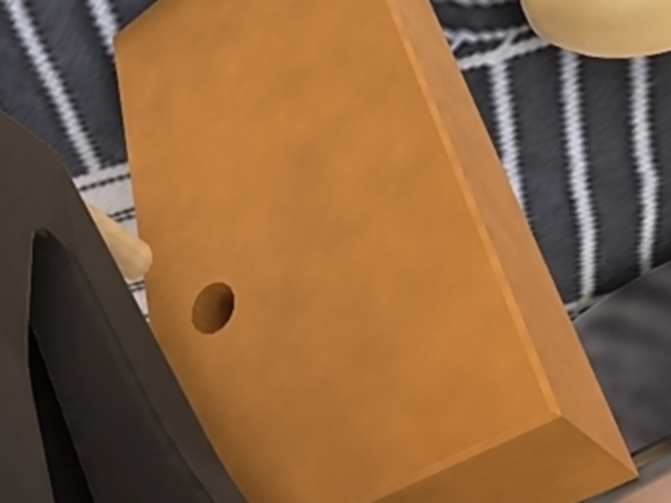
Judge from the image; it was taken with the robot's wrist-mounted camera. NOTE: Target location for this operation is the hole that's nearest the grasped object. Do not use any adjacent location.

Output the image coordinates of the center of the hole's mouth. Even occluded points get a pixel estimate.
(212, 307)
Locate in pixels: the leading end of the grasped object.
(138, 263)
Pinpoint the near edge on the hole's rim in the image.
(229, 319)
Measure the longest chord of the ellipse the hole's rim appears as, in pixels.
55
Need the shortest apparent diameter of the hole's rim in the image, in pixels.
39
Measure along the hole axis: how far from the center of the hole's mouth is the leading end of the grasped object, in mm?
11.0 mm
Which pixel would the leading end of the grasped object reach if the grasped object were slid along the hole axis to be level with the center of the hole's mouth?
(200, 304)
